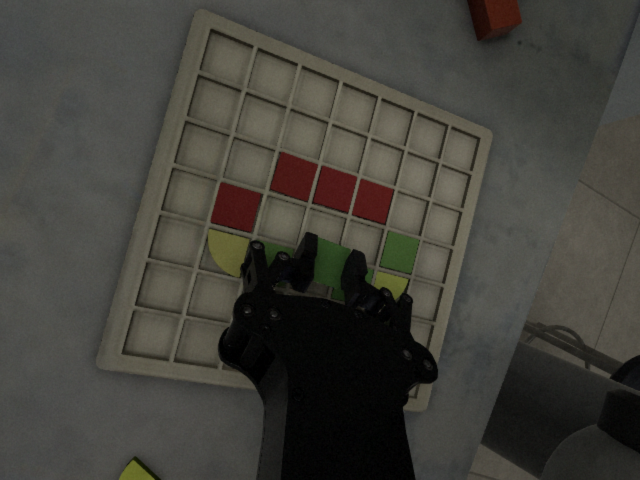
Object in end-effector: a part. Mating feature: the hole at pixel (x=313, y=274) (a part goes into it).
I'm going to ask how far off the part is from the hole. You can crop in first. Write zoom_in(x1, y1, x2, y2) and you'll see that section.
zoom_in(260, 170, 380, 290)
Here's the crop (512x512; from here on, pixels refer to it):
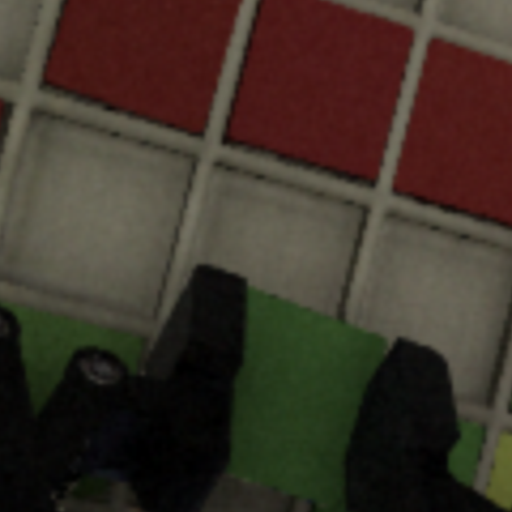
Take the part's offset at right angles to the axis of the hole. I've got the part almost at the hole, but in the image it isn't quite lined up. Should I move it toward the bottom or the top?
bottom
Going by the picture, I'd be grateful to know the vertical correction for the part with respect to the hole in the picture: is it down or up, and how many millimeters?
Down, 10 mm
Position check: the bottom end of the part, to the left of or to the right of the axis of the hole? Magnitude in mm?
Right, 3 mm
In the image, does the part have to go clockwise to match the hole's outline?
No.
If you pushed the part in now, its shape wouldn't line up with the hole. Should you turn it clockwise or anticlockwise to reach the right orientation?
Turn it anticlockwise.
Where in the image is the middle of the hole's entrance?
(226, 445)
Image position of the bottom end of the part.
(274, 394)
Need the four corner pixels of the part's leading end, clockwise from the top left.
(220, 280), (380, 340), (328, 508), (163, 452)
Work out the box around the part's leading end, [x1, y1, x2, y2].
[163, 280, 380, 508]
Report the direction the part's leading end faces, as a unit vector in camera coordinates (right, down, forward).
[-0.28, 0.09, 0.96]
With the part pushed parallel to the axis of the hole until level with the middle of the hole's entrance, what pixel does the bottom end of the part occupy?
(242, 381)
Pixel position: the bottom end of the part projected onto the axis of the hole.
(257, 465)
